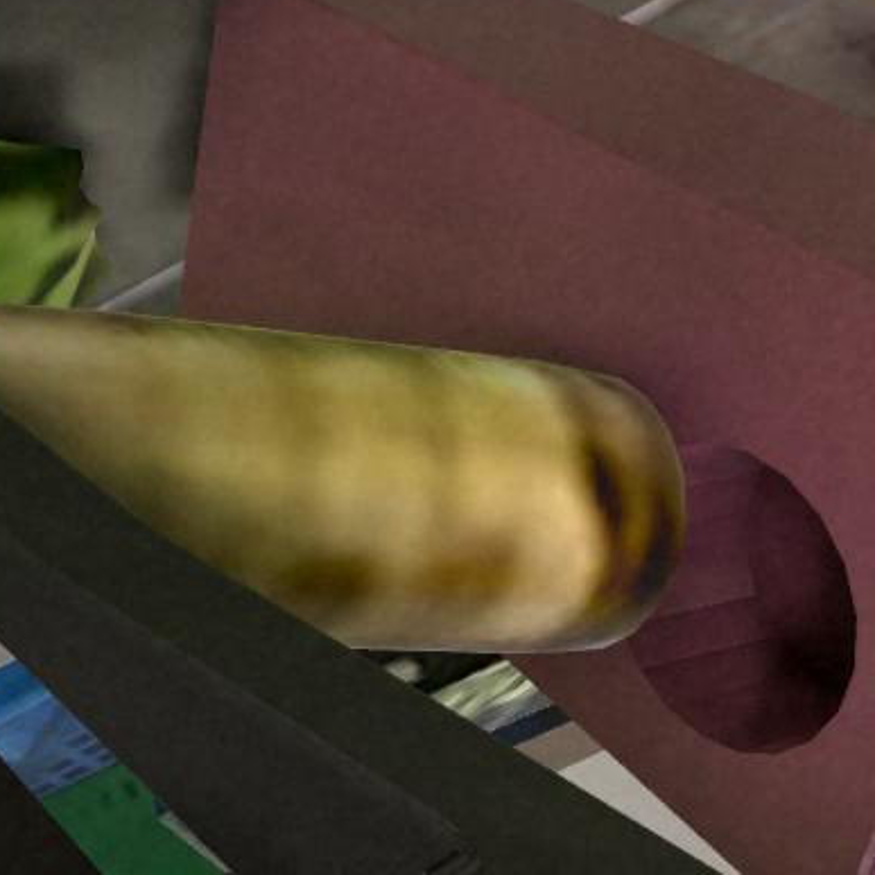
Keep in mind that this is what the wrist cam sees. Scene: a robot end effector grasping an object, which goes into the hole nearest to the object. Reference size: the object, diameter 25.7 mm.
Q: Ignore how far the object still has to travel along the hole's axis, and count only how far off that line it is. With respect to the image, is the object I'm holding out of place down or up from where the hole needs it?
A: up
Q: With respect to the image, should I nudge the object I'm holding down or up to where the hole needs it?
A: down
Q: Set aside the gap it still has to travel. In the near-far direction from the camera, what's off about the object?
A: It's too far from the camera.
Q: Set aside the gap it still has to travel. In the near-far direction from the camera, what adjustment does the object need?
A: Move it nearer the camera.
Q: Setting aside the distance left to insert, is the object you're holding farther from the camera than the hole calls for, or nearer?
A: Farther
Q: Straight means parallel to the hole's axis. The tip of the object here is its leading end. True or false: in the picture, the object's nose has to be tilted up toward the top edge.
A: True
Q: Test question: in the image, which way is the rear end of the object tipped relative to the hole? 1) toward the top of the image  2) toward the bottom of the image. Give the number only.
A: 1
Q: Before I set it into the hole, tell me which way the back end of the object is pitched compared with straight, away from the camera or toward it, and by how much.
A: Toward the camera by 4°
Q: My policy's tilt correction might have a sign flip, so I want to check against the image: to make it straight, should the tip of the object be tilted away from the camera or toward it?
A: The tip should be tilted toward the camera.
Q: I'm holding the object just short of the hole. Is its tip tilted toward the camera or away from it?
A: Away from the camera.
